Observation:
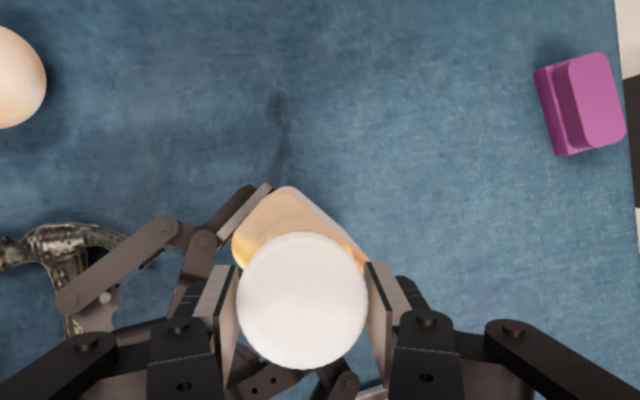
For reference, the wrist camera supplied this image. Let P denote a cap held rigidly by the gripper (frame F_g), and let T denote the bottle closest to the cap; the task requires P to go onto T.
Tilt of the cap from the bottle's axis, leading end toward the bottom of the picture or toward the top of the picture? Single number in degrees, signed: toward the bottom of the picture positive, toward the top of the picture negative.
1.5
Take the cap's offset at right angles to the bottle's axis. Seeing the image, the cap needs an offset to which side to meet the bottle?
The right
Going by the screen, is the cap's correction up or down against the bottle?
The correction is up on the screen.
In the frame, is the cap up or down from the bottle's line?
It's down from the line in the frame.
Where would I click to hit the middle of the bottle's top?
(303, 275)
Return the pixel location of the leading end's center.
(302, 293)
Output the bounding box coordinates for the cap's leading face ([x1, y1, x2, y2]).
[240, 231, 362, 354]
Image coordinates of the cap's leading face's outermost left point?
(240, 293)
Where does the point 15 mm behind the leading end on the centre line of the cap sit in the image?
(302, 303)
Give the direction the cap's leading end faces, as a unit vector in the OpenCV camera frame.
[-0.04, -0.02, 1.00]
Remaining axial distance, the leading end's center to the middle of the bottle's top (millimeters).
Can't tell exactly when looking along the axis: about 6 to 25 mm. A side view would help.
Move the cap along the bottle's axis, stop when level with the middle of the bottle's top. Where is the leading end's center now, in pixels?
(301, 280)
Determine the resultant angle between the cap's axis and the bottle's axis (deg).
1.5 degrees
